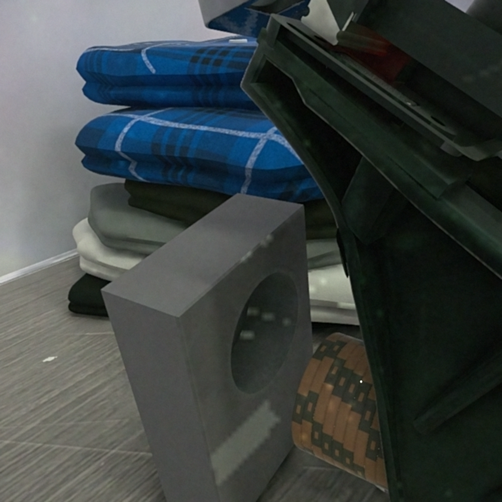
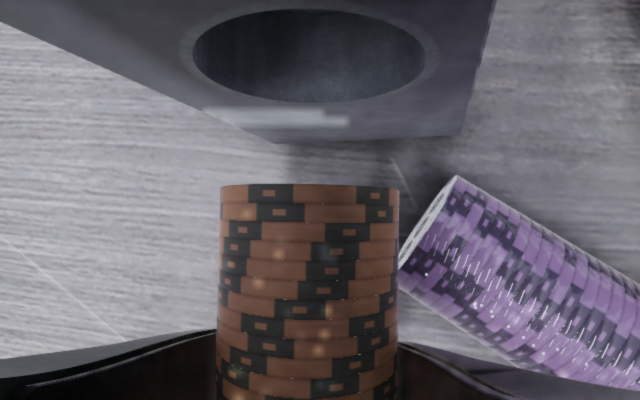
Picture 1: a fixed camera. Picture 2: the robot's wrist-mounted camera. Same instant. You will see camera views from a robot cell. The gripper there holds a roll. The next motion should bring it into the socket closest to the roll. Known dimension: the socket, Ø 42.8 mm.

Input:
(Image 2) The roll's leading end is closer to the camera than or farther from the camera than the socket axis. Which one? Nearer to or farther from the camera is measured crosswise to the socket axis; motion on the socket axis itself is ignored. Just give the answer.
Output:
Farther
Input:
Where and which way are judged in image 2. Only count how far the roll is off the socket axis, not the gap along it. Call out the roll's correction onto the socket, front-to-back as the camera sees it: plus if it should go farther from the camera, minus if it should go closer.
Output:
-13.6 mm
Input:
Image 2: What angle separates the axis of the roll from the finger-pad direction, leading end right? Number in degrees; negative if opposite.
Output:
1.0
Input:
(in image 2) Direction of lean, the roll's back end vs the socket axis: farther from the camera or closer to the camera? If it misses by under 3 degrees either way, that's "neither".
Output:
neither
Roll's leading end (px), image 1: [321, 390]
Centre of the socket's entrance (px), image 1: [267, 332]
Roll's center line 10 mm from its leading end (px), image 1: [349, 401]
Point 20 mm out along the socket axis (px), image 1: [320, 350]
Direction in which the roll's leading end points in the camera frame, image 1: [-0.82, -0.22, 0.52]
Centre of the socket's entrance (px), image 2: [310, 69]
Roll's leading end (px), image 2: [310, 189]
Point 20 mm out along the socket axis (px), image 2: [308, 174]
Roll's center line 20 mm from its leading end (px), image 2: [308, 279]
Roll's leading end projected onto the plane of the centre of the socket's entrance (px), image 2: [311, 92]
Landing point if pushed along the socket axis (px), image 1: [264, 368]
